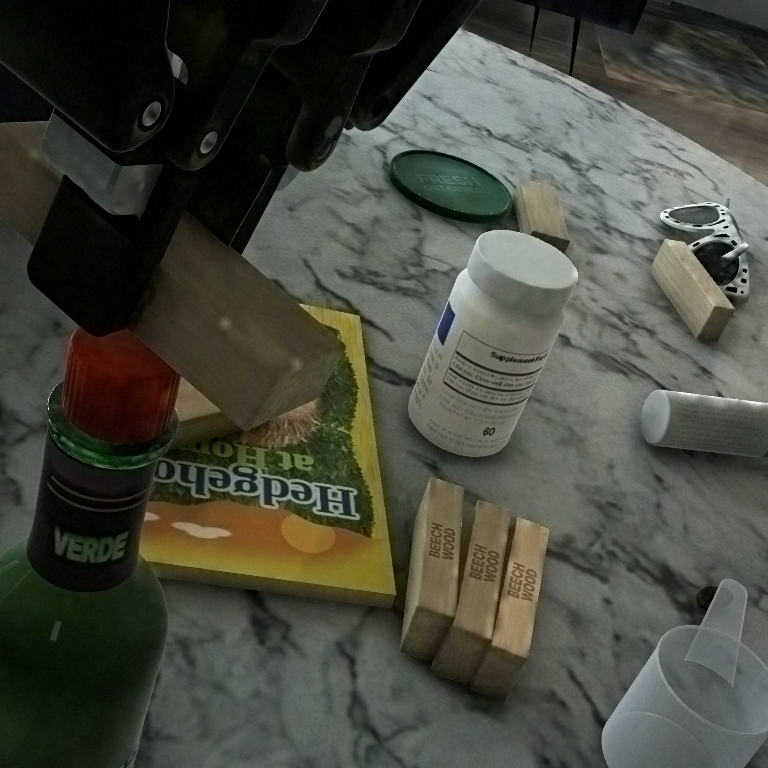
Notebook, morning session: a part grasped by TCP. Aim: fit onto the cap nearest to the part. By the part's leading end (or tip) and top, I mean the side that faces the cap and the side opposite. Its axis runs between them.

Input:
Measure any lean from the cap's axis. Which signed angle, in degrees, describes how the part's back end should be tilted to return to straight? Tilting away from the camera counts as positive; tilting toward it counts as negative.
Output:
-3°
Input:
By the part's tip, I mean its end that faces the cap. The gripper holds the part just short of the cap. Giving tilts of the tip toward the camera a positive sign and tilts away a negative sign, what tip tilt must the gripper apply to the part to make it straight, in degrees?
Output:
-3°
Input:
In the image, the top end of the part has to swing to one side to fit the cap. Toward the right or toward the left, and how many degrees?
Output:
Toward the left, 13°
